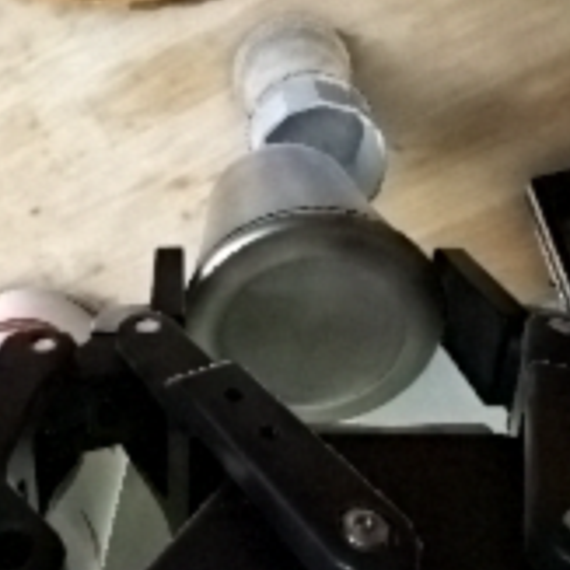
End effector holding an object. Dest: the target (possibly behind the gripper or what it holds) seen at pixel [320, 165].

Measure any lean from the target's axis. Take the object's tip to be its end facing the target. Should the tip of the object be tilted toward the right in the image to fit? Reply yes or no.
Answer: yes
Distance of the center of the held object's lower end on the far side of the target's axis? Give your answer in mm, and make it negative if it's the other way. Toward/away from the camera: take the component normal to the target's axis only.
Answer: +10.4
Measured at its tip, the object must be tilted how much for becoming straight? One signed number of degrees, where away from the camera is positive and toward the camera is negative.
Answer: +9°
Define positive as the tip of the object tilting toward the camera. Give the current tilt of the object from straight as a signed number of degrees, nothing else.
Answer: 9
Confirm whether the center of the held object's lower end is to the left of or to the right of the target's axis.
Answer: Left
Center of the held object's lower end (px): [280, 210]
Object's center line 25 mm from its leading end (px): [290, 251]
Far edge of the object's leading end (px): [293, 269]
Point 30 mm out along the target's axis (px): [331, 198]
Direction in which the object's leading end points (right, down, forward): [0.02, -0.48, 0.88]
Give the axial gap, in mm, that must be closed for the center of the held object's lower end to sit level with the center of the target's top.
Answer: Can't tell exactly at this size: about 0 to 22 mm. A closer look would settle it.
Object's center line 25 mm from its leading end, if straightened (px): [283, 241]
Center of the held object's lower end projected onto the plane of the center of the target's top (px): [279, 205]
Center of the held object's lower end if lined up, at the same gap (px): [322, 170]
